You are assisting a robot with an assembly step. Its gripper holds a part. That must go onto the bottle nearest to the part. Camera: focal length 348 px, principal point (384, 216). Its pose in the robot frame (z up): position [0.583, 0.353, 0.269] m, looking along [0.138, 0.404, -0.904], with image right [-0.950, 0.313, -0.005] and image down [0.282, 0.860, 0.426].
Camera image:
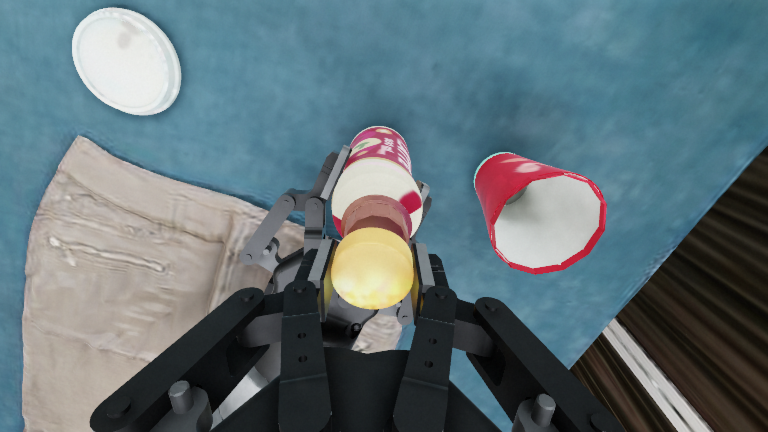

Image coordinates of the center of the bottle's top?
(375, 243)
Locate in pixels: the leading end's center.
(374, 258)
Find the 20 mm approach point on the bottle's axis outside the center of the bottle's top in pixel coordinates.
(374, 265)
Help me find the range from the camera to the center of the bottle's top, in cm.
17.5 cm
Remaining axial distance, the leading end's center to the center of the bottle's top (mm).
2.3 mm
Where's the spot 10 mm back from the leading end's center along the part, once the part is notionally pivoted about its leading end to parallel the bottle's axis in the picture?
(373, 269)
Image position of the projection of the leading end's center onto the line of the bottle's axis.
(375, 245)
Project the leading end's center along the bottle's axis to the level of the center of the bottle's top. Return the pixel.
(374, 256)
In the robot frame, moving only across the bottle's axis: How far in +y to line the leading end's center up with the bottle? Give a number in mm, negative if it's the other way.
-6.9
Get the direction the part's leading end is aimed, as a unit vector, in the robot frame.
[-0.02, -0.04, -1.00]
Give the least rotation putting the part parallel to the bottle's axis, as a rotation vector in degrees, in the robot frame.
[2, -1, 0]
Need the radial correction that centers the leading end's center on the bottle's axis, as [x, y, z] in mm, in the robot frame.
[-3.0, -6.9, 0.0]
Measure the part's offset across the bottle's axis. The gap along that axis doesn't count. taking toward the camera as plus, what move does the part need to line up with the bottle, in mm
+7.5 mm
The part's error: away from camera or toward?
Away from the camera.
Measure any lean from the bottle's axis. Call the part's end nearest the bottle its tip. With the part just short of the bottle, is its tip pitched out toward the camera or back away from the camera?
Out toward the camera
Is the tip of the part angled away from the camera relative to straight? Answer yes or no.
no
